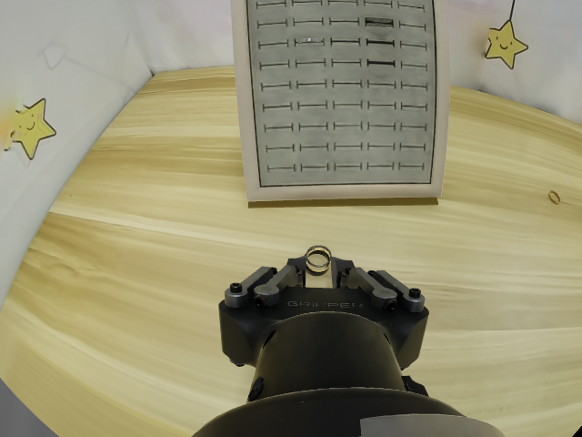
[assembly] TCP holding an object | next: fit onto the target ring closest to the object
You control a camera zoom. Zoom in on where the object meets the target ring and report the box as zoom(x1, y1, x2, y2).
zoom(280, 200, 380, 300)
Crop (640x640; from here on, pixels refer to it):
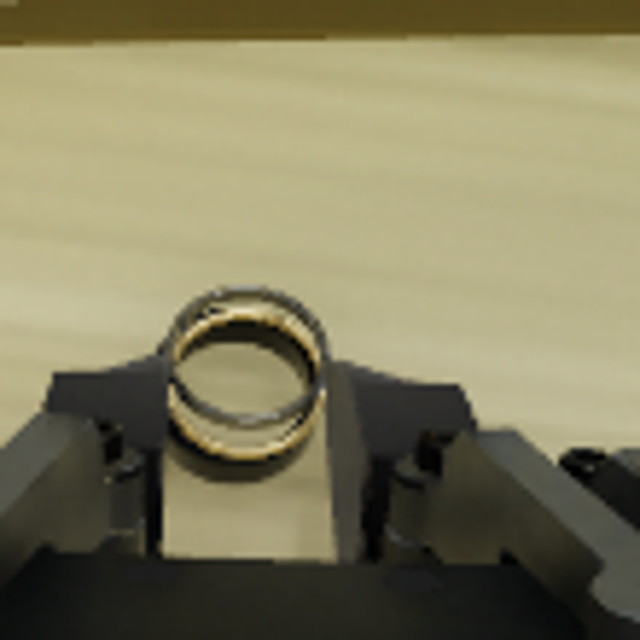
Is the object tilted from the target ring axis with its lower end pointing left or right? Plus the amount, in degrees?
Left, 1°
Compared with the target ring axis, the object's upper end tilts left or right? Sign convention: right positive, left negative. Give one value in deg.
1
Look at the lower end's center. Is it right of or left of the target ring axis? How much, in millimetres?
0.0 mm
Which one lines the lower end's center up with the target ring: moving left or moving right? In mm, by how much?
0.0 mm
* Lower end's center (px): (246, 361)
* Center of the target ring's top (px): (245, 378)
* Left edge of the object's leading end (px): (163, 356)
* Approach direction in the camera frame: [0.06, 0.57, 0.82]
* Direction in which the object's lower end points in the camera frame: [0.03, 0.67, 0.75]
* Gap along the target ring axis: 5.0 mm
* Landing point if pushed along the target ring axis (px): (245, 379)
